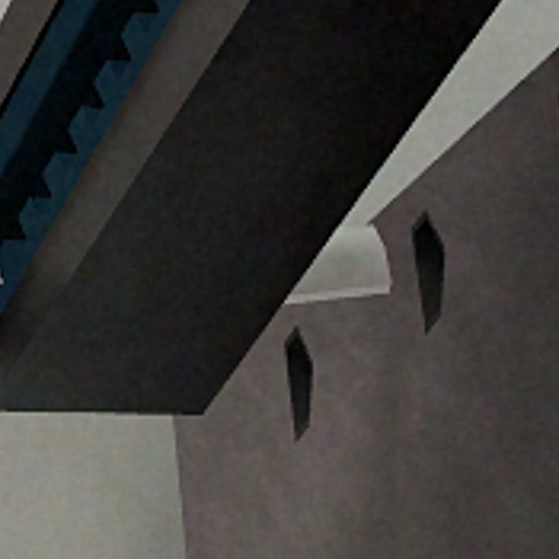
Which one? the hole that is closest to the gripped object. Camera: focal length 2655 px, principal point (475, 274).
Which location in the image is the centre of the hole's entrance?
(431, 266)
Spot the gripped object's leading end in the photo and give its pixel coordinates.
(383, 256)
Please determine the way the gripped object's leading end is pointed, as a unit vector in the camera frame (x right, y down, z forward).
[0.86, -0.11, 0.49]
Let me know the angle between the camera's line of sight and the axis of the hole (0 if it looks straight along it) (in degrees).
60
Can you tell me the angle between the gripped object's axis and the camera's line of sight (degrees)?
63
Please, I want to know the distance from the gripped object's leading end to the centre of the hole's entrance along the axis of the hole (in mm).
2.6
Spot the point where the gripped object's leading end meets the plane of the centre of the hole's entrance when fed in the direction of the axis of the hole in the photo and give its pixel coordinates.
(414, 260)
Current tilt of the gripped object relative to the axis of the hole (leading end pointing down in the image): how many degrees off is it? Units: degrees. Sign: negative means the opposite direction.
-14
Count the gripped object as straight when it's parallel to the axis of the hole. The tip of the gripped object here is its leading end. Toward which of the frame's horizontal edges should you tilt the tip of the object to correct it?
Toward the bottom edge
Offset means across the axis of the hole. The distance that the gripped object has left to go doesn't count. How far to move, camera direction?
2.6 mm toward the camera.
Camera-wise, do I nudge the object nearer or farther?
nearer
